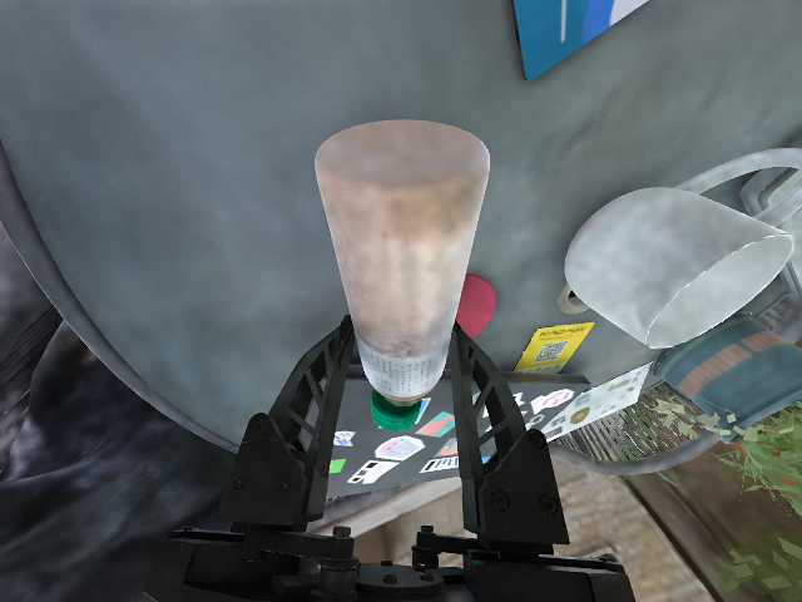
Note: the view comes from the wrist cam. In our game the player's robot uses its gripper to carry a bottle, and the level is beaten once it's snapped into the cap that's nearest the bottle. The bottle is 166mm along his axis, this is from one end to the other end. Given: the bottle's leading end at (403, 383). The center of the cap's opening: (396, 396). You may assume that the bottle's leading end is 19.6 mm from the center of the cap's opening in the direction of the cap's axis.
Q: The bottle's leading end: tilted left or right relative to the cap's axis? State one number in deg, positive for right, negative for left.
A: +4

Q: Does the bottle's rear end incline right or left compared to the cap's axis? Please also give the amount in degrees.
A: Left, 4 degrees

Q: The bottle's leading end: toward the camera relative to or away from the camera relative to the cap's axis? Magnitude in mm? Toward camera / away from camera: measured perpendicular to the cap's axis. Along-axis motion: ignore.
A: Toward, 4.1 mm

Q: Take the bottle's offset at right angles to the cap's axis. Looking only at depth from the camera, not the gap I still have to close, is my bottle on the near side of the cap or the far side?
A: It's on the near side.

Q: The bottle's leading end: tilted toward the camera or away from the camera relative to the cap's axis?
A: Away

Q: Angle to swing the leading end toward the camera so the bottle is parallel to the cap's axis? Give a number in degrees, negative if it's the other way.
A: +20

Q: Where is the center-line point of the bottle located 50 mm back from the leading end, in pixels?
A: (403, 349)

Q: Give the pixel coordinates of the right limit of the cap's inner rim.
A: (418, 399)

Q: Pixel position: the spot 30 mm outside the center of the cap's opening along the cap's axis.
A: (400, 368)

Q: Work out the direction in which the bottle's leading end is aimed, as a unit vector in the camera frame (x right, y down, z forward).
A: [0.01, 0.65, 0.76]

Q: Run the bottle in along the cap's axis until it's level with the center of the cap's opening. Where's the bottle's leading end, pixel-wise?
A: (400, 401)

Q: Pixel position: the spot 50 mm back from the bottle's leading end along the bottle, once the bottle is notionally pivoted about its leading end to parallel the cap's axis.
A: (411, 329)
